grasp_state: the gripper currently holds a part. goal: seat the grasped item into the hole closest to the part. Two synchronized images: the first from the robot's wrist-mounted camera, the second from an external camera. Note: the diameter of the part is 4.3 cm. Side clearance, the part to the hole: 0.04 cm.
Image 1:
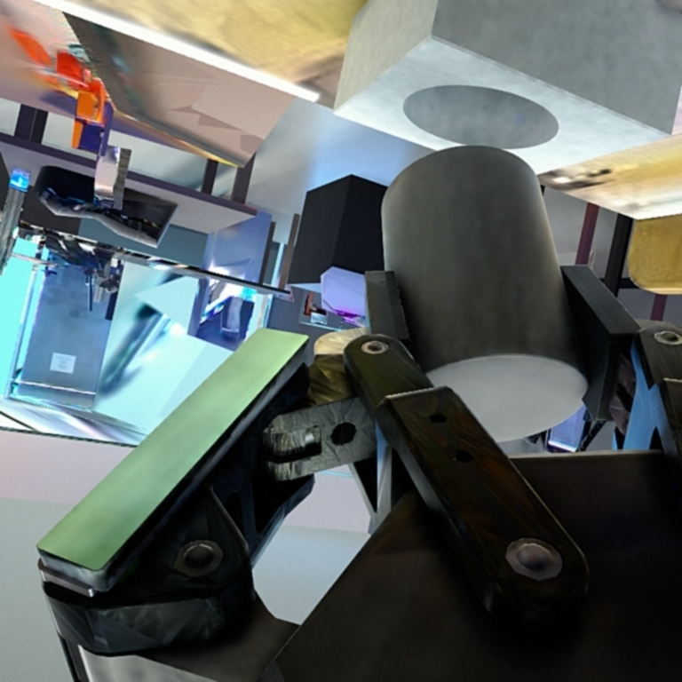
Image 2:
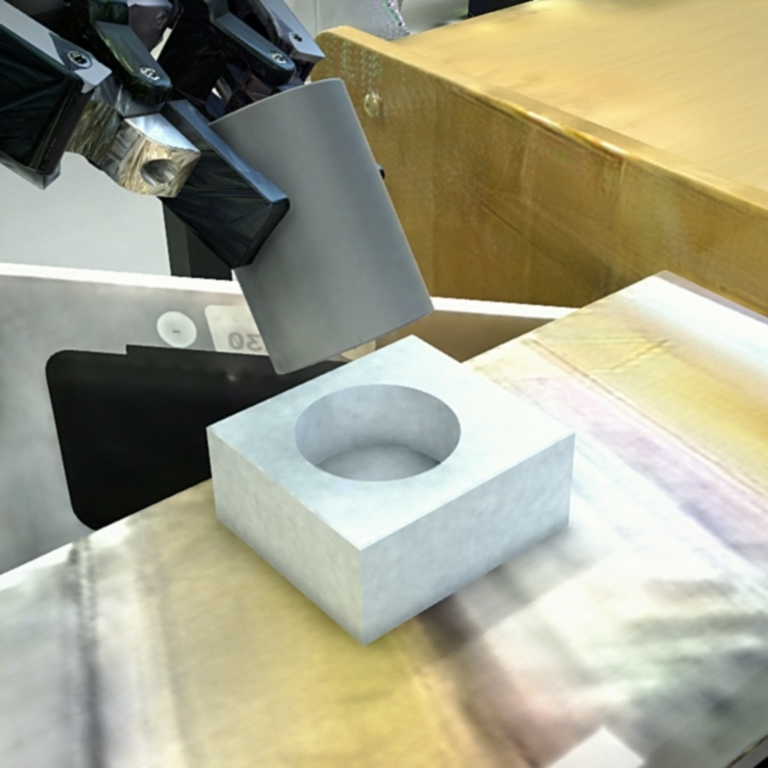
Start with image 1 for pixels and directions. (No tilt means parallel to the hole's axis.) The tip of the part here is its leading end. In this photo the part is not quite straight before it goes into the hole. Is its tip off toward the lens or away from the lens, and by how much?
Away from the lens, 31°

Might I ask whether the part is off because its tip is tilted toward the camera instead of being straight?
No

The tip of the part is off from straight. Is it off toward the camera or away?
away

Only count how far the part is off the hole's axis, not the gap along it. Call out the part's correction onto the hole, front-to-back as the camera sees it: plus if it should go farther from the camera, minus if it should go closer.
+5.0 mm

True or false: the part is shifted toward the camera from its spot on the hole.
True

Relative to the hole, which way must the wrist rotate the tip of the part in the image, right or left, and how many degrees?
Right, 15 degrees
